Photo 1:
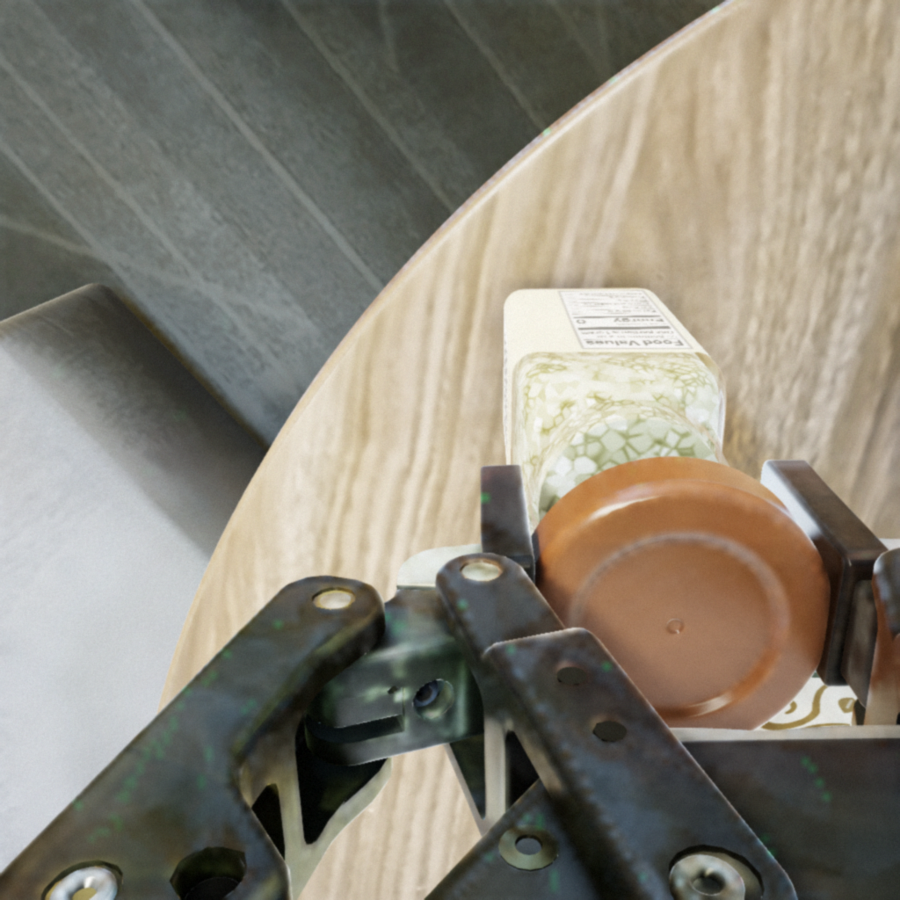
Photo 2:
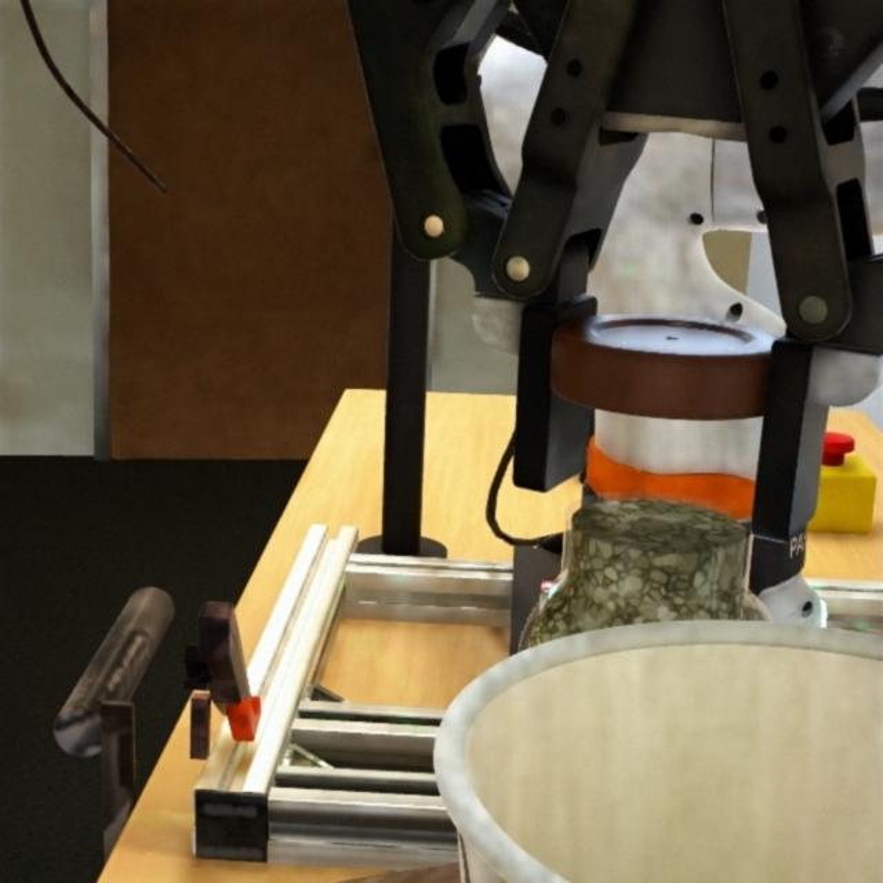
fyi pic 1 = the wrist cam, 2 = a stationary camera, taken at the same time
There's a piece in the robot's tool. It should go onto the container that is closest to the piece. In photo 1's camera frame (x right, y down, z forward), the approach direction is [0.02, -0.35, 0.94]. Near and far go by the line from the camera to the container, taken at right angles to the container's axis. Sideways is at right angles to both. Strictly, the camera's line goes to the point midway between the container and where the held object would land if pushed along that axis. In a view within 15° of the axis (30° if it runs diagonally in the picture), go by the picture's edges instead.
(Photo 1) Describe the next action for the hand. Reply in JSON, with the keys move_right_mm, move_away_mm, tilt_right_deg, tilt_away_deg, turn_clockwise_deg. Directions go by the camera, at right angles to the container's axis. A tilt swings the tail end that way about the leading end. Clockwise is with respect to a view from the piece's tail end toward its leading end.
{"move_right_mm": 0.3, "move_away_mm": -2.2, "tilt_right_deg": 0, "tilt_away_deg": 1, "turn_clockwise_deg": 0}

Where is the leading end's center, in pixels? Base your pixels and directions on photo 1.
(661, 590)

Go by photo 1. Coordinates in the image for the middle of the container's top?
(633, 510)

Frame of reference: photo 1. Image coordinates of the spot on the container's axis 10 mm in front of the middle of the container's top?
(642, 534)

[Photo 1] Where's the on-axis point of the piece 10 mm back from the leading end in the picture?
(674, 623)

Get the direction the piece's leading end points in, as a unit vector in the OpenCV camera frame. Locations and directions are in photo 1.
[0.03, -0.34, 0.94]

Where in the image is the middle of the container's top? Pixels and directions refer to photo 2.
(658, 518)

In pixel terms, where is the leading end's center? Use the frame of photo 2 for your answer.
(667, 394)

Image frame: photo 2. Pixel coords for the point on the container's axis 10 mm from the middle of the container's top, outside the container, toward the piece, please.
(662, 469)

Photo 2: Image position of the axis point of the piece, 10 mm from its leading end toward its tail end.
(671, 342)

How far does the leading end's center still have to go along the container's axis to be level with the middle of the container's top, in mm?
26 mm

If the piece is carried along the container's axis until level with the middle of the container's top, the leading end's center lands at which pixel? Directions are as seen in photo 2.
(656, 521)

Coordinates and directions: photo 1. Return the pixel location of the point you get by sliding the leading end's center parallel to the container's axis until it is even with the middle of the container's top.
(635, 521)

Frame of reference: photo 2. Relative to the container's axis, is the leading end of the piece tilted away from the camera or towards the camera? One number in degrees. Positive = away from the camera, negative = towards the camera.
-0.9

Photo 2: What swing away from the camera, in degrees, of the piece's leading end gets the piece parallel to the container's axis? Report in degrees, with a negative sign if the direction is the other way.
0.9
